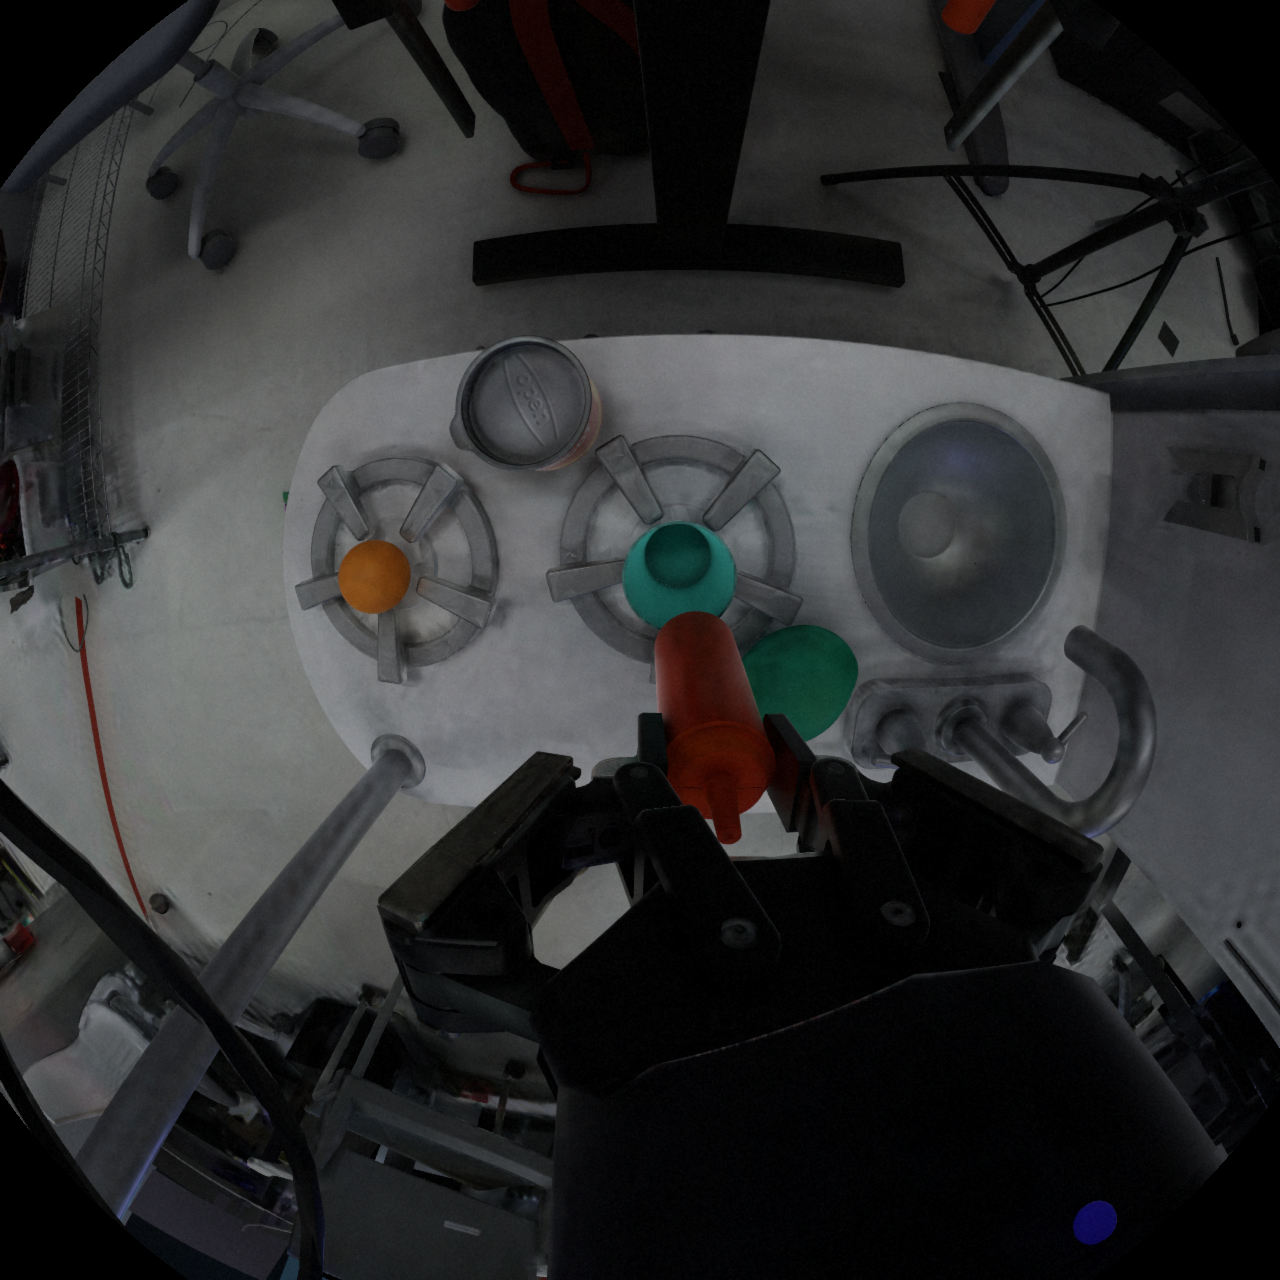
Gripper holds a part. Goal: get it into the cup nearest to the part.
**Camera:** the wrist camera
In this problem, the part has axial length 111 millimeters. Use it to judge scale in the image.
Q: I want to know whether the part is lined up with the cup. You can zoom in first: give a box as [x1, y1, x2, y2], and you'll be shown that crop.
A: [420, 430, 870, 880]
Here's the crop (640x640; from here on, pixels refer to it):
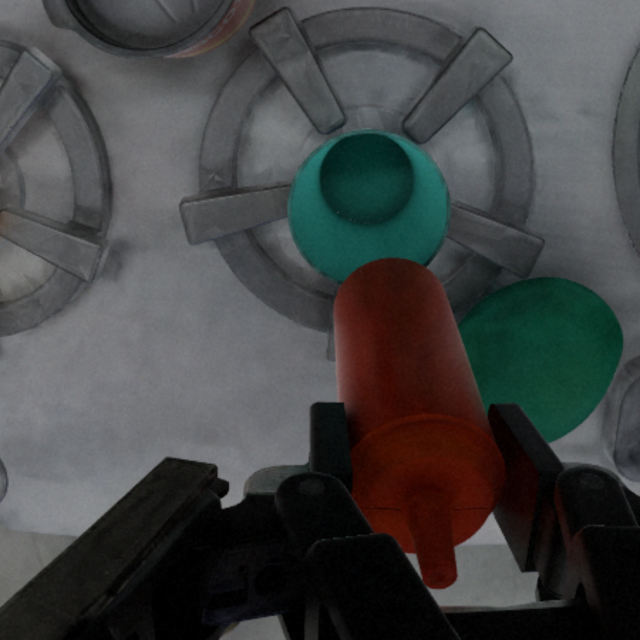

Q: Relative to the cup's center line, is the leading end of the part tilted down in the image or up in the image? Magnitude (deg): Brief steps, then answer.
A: Leading end at (390, 309)
50 mm back along its center line: (407, 397)
If it were straight, that would be at (399, 375)
The difference has a component of 22.9 px down in the image
At about 3.75 px/mm, that's 22.9 / 3.75 = 6.1 mm
Its rear end leans asin(6.1 / 50) = 7° that way, so its leading end points up in the image
Answer: up, 7°

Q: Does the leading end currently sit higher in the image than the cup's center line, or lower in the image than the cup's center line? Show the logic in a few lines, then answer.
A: Leading end at (390, 309), cup at (369, 211)
Gap along the axis ≈ 2.4 mm
Pushed straight in, it lands at (390, 307)
Its miss has a component of 95.5 px down in the image
Scale that way ≈ 3.22 px/mm
Offset = 95.5 / 3.22 = 29.7 mm
Answer: lower

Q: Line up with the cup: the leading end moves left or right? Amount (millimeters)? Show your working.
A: Leading end at (390, 309), cup at (369, 211)
Gap along the axis ≈ 2.4 mm
Pushed straight in, it lands at (390, 307)
Its miss has a component of 23.5 px right
Scale that way ≈ 3.33 px/mm
Offset = 23.5 / 3.33 = 7.1 mm
Answer: left, 7.1 mm

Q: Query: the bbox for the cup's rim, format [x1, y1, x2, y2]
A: [291, 133, 447, 286]

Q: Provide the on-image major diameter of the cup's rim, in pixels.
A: 156 px

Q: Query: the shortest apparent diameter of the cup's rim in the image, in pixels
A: 151 px

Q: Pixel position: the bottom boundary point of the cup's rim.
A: (367, 286)

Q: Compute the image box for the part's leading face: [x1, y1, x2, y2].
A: [333, 256, 447, 359]

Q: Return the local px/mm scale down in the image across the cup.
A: 3.3

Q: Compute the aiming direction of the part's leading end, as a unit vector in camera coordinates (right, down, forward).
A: [0.01, -0.42, 0.91]

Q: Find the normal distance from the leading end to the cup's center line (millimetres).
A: 30.4 mm
